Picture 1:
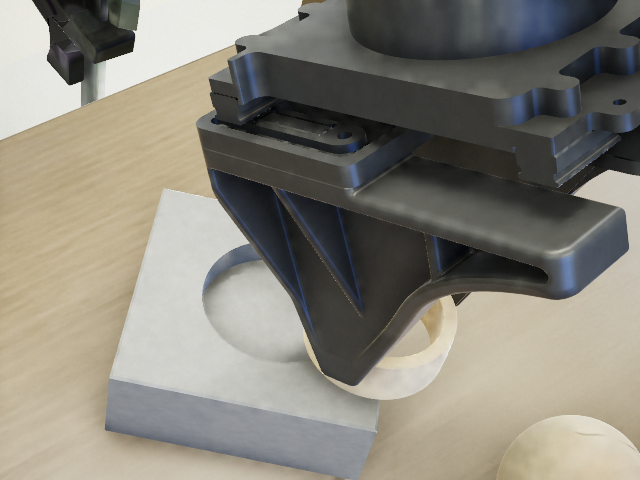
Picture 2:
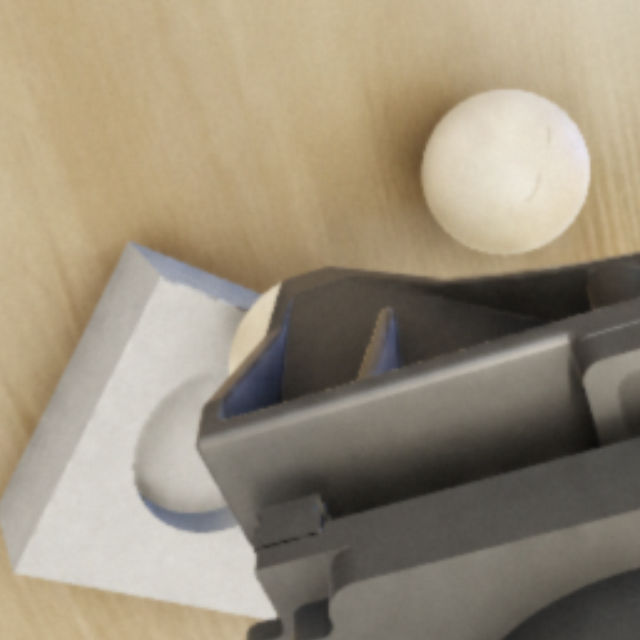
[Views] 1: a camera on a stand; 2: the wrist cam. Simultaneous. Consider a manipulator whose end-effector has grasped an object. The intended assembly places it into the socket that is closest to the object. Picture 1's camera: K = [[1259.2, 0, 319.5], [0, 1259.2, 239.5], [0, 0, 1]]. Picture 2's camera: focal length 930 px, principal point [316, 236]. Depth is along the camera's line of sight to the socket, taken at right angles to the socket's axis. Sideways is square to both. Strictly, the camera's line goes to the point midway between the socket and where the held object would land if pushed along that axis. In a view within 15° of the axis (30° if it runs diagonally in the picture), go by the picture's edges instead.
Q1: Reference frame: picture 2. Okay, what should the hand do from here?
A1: Move the object 29.3 mm left and 4.4 mm away from the camera. Then slide it straight in.
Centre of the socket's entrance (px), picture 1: [277, 299]
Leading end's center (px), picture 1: [373, 339]
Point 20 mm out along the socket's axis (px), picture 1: [288, 255]
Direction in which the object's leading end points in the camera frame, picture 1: [-0.18, 0.65, 0.74]
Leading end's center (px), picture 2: [310, 353]
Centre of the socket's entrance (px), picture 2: [224, 450]
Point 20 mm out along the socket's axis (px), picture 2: [257, 495]
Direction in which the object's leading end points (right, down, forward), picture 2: [-0.43, -0.27, 0.86]
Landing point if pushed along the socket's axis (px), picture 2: [307, 351]
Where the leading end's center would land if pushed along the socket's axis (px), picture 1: [372, 342]
